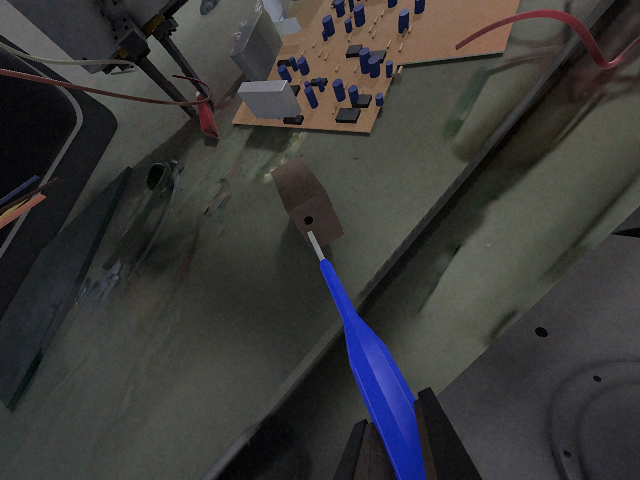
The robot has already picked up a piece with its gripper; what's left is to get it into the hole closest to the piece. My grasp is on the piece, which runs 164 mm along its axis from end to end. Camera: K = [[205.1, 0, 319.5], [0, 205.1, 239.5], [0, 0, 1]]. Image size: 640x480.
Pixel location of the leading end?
[309, 231]

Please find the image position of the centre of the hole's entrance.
[308, 220]

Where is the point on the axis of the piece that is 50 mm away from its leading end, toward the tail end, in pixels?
[340, 297]

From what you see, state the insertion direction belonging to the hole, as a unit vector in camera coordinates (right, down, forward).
[-0.33, -0.62, 0.72]

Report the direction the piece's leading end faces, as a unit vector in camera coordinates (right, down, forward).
[-0.32, -0.62, 0.72]

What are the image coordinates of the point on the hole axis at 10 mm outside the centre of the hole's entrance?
[313, 229]

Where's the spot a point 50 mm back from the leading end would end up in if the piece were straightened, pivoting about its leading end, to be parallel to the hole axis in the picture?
[341, 297]

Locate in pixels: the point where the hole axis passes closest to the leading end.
[311, 226]

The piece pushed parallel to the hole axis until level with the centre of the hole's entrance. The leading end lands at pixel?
[306, 225]

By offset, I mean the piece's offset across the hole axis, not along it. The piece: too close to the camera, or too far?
Too far

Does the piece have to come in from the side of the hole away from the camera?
Yes

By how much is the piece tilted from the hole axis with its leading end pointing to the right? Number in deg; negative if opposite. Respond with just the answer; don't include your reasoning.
0
